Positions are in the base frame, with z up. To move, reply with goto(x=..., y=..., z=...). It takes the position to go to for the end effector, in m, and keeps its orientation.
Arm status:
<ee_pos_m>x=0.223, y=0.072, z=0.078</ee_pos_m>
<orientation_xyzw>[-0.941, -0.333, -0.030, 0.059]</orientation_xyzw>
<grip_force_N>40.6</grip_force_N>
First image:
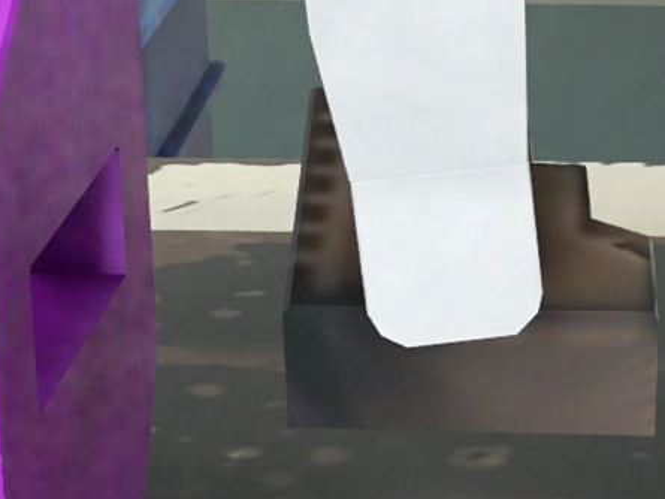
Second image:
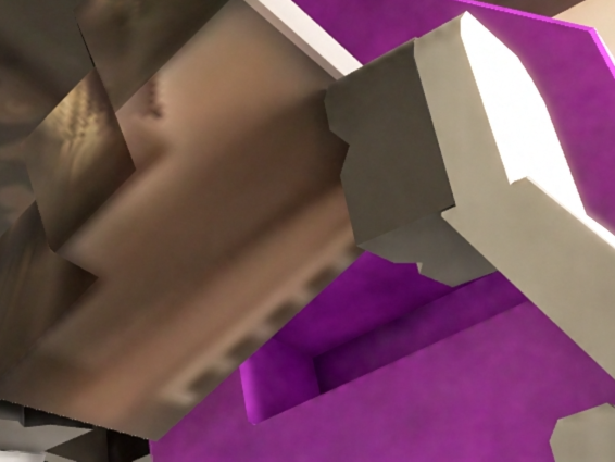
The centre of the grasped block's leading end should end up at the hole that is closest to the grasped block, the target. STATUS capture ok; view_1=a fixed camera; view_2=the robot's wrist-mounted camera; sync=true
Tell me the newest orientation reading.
[-0.941, -0.333, -0.030, 0.059]
